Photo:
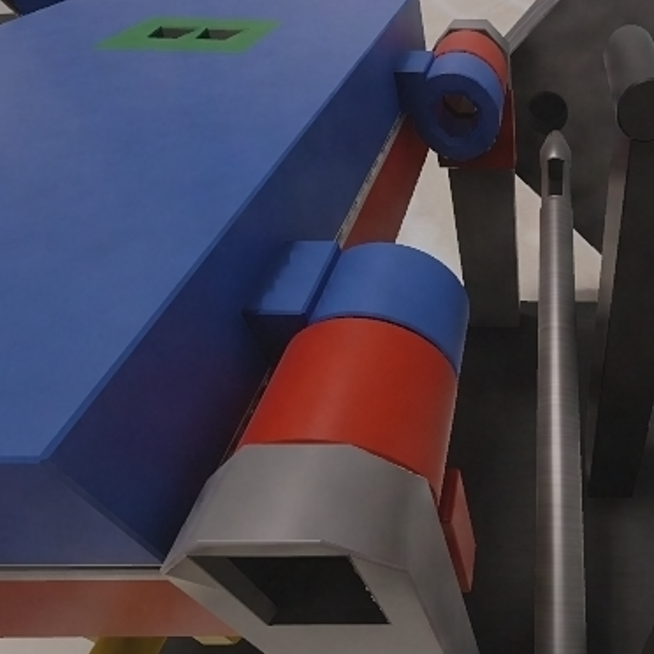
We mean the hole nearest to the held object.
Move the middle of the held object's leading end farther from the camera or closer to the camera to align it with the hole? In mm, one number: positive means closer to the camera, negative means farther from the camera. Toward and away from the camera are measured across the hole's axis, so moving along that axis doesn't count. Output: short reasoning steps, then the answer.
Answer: Leading end at (555, 135), hole at (546, 113)
Gap along the axis ≈ 16.4 mm
Pushed straight in, it lands at (555, 111)
Its miss has a component of 1.9 px closer to the camera
Scale that way ≈ 3.55 px/mm
Offset = 1.9 / 3.55 = 0.5 mm
Final answer: -0.5
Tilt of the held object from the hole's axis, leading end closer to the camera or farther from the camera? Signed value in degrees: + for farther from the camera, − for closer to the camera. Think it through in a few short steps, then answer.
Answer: If it were straight, the held object would be seen about 23° from end-on
It's seen about 38° from end-on
Its rear end leans 38 - 23 = 15° farther from the camera, so its leading end points closer to the camera
Final answer: -15
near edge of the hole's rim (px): (546, 91)
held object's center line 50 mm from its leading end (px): (556, 286)
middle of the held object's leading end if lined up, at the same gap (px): (546, 137)
